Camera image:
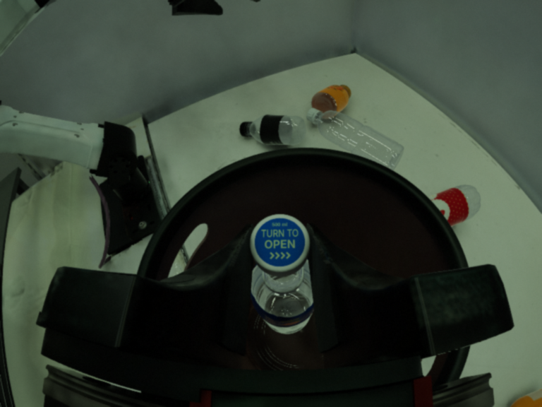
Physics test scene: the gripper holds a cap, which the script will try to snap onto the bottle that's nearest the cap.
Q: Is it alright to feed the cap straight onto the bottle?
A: Not yet. Swing the cap's back end 10° further from the camera, pivoting on its leading end. Shift the cap 2.3 mm further from the camera. Then guide it straight on.
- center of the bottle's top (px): (282, 266)
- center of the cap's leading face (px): (280, 248)
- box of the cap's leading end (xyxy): [252, 221, 308, 276]
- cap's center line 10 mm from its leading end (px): (280, 244)
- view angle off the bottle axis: 19°
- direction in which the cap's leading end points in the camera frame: [0.06, 0.39, 0.92]
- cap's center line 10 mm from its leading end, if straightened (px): (279, 241)
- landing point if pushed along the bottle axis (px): (283, 269)
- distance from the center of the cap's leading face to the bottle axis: 2.3 mm
